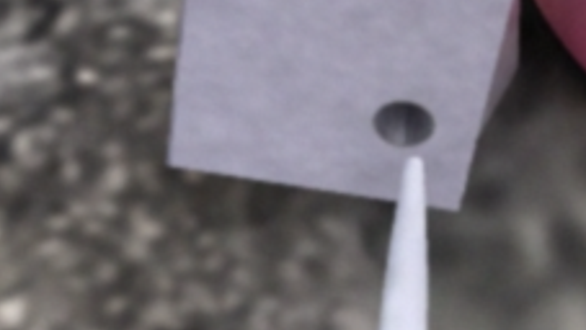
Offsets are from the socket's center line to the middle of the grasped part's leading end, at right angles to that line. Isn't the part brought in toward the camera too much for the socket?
Yes
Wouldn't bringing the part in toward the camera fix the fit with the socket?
No
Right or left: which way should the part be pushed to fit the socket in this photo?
It should be pushed to the left.
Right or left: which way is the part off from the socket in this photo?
It's off to the right.
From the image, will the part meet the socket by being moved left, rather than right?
Yes
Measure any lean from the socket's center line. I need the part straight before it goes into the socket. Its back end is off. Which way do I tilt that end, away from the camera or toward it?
Toward the camera.
